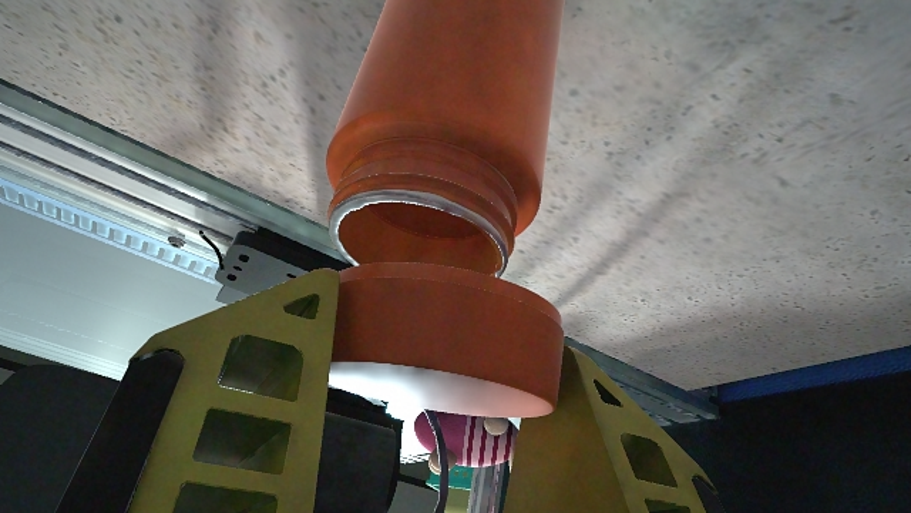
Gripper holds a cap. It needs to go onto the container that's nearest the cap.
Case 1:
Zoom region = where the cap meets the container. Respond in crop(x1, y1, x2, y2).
crop(280, 63, 730, 513)
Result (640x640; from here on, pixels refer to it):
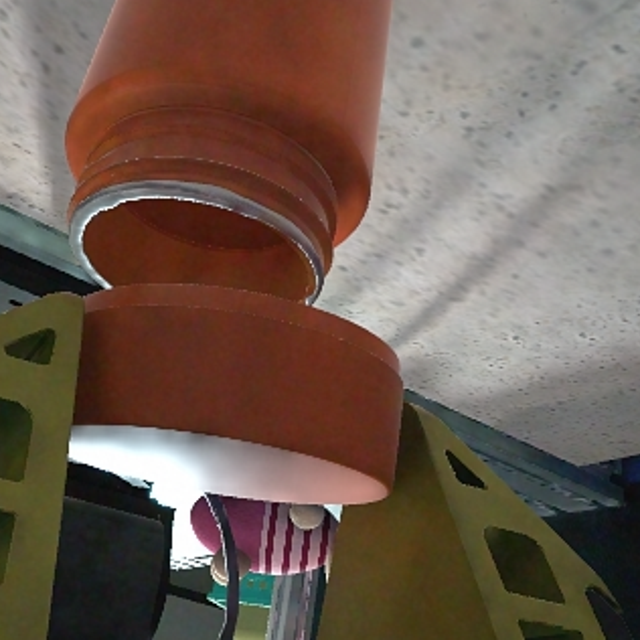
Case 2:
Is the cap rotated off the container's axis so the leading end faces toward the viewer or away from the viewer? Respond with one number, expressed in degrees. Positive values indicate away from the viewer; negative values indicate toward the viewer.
-7
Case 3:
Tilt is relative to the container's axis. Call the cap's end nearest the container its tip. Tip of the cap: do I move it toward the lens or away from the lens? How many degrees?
Away from the lens, 7°
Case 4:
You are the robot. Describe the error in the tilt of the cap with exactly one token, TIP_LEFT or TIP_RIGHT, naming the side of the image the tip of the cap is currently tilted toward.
TIP_LEFT
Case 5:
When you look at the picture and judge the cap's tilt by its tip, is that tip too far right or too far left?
The tip is too far left.
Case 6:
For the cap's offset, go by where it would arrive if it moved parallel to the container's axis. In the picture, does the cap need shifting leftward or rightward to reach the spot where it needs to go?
It needs shifting leftward.
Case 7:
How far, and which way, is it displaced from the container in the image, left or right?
8.7 mm right
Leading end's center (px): (233,349)
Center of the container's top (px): (194,268)
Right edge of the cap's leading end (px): (393,378)
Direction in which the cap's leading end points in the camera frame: [0.15, -0.91, 0.39]
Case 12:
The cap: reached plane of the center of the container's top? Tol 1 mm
No
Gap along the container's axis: 12.2 mm
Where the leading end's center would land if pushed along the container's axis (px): (247,281)
